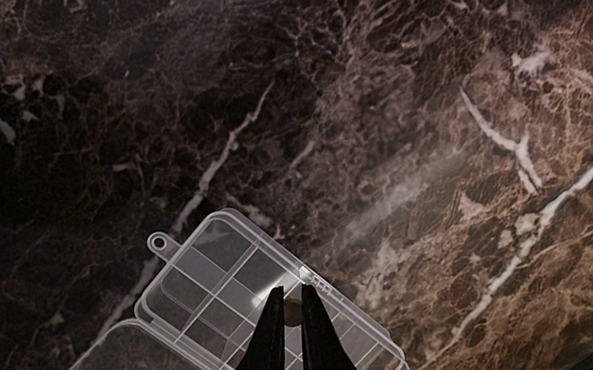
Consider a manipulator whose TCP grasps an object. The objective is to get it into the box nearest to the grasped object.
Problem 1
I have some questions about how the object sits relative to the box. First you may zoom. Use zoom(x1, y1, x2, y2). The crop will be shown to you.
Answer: zoom(190, 180, 380, 370)
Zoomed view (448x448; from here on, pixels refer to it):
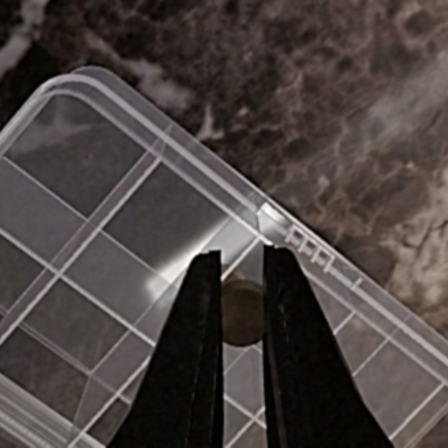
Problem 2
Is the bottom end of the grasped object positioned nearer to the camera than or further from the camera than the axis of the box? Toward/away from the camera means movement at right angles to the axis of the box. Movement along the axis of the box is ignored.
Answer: Nearer
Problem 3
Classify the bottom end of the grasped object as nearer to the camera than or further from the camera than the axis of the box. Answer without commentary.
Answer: Nearer
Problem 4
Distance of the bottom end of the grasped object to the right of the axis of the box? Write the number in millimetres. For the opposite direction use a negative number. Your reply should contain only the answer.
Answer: -2.9
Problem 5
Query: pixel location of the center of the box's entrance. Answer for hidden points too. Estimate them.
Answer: [257, 329]
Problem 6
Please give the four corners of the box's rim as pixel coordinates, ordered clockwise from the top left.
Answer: [260, 238], [352, 311], [254, 416], [161, 348]
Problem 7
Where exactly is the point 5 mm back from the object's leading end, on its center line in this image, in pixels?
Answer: [241, 320]
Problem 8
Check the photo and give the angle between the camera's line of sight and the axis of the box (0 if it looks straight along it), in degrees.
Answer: 40 degrees
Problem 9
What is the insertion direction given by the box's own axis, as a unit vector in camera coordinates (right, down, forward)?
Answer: [-0.03, -0.12, 0.99]
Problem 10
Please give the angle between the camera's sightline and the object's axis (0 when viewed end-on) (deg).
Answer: 37 degrees
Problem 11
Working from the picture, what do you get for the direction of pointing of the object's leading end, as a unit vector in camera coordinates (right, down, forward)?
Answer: [-0.03, -0.11, 0.99]
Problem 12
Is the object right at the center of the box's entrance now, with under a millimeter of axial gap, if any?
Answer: Yes
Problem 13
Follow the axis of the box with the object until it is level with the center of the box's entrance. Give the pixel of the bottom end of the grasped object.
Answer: [241, 301]
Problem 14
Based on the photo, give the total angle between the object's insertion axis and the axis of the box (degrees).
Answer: 1 degree
